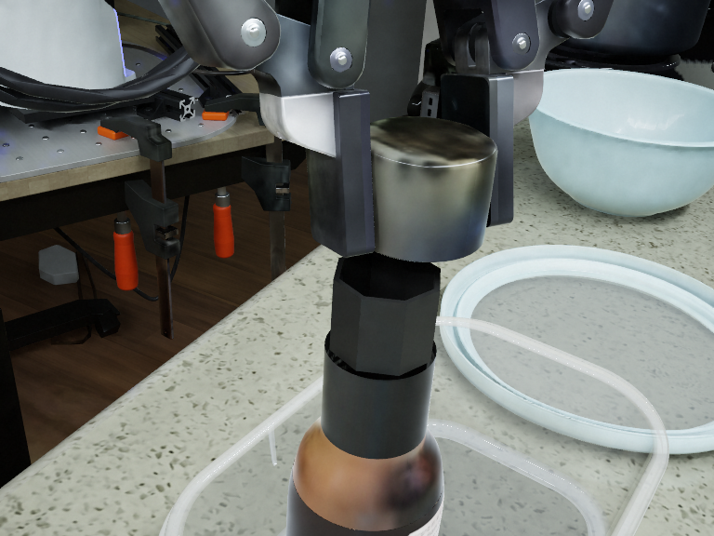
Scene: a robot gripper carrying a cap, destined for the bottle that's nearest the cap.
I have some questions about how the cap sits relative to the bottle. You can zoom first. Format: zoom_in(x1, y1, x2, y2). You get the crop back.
zoom_in(300, 60, 540, 300)
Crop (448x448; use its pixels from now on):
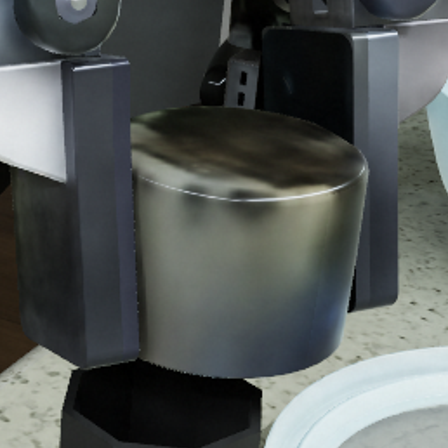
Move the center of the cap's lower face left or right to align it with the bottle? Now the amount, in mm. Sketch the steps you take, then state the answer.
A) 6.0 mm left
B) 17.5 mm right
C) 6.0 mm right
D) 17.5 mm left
Lower end at x=217, y=320, bottle at x=164, y=399
Gap along the axis ≈ 9.4 mm
Pushed straight on, it lands at x=210, y=381
Its miss has a component of 44.0 px right
Scale that way ≈ 7.34 px/mm
Offset = 44.0 / 7.34 = 6.0 mm
So: A
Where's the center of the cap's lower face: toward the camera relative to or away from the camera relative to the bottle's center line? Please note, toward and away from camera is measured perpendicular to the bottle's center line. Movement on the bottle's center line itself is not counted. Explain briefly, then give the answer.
Lower end at x=217, y=320, bottle at x=164, y=399
Gap along the axis ≈ 9.4 mm
Pushed straight on, it lands at x=210, y=381
Its miss has a component of 23.7 px away from the camera
Scale that way ≈ 3.63 px/mm
Offset = 23.7 / 3.63 = 6.5 mm
So: away
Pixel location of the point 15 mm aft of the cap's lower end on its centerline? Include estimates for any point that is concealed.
x=228, y=218
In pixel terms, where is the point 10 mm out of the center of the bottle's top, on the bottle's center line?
x=170, y=334
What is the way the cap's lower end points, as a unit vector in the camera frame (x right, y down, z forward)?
[-0.06, 0.86, 0.51]
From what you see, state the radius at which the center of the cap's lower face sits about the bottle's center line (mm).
8.9
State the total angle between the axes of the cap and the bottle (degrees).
0
